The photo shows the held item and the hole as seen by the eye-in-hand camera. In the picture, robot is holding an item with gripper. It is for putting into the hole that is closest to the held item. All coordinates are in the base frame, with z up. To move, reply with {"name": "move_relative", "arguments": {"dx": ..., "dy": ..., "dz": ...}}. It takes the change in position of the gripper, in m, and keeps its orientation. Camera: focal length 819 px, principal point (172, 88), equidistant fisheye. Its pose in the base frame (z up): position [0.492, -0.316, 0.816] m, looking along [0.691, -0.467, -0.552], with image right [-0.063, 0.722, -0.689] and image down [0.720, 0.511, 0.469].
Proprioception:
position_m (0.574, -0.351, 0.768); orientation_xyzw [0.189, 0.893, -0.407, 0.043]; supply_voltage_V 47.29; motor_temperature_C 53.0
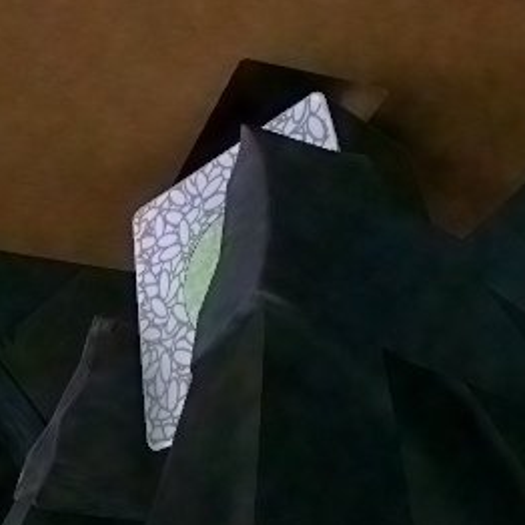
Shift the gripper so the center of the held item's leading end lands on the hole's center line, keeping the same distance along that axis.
{"name": "move_relative", "arguments": {"dx": 0.000, "dy": 0.000, "dz": 0.000}}

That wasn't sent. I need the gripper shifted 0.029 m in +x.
{"name": "move_relative", "arguments": {"dx": 0.029, "dy": 0.000, "dz": 0.000}}

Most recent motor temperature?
53.0 C
